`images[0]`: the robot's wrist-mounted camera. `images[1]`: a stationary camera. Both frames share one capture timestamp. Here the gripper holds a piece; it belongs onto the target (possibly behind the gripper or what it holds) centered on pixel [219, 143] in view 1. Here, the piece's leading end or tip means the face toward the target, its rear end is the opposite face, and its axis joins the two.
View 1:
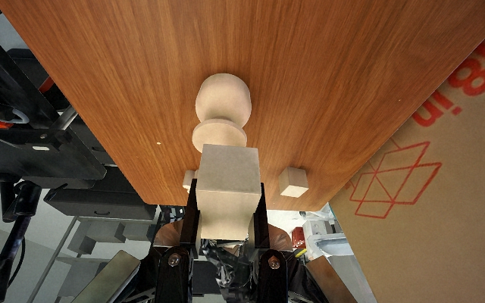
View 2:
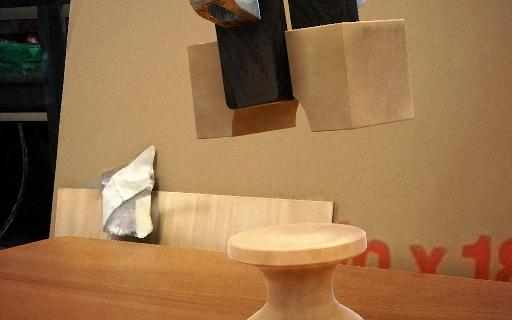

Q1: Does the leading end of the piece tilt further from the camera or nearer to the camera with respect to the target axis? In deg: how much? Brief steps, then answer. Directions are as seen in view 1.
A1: If it were straight, the piece would be seen about 59° from end-on
It's seen about 55° from end-on
Its rear end leans 59 - 55 = 4° nearer to the camera, so its leading end points further from the camera
Answer: further, 4°
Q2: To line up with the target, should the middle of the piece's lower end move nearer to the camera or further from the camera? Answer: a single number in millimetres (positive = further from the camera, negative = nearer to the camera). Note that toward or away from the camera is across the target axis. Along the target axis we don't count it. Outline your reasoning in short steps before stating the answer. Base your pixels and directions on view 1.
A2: View 1: leading end at (227, 177), target at (219, 143)
View 2: leading end at (302, 129), target at (296, 235)
Let g be the gap along the axis, d the offset away from view 1's camera, and s the offset to the right in view 1
s ≈ 8.0 mm
In view 1 it looks 21.5 mm out along the axis: 0.76 g + 0.65 d - 0.02 s = 21.5
In view 2 it looks 31.1 mm out along the axis: 0.98 g - 0.13 d + 0.14 s = 31.1
Solving: g = 30.3 mm, d = -2.1 mm
Answer: 2.1
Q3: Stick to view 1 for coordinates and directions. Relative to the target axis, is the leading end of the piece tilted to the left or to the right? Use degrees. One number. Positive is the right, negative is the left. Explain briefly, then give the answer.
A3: Leading end at (227, 177)
20 mm back along its center line: (225, 206)
If it were straight, that would be at (225, 207)
The difference has a component of 0.3 px to the right
At about 1.72 px/mm, that's 0.3 / 1.72 = 0.2 mm
Its rear end leans asin(0.2 / 20) = 1° that way, so its leading end points to the left
Answer: -1
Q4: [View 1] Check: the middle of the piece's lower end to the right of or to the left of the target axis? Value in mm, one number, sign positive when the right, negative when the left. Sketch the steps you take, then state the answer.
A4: Leading end at (227, 177), target at (219, 143)
Gap along the axis ≈ 30.3 mm
Pushed straight on, it lands at (230, 142)
Its miss has a component of 10.8 px to the right
Scale that way ≈ 1.35 px/mm
Offset = 10.8 / 1.35 = 8.0 mm
Answer: 8.0
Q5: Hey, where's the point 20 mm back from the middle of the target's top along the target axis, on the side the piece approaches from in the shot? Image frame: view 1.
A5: (216, 165)
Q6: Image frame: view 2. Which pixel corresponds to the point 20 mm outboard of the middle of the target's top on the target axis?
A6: (292, 167)
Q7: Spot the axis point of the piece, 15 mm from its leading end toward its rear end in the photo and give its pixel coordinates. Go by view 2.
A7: (297, 79)
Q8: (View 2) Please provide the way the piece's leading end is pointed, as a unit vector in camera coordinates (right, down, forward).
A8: [0.11, 0.99, 0.07]
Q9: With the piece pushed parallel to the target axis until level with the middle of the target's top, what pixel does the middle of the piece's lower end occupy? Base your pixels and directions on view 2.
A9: (308, 230)
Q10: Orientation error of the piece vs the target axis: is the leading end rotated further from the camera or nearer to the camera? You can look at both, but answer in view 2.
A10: nearer
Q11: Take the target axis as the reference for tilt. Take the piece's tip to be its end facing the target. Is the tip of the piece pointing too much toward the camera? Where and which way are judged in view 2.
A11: Yes
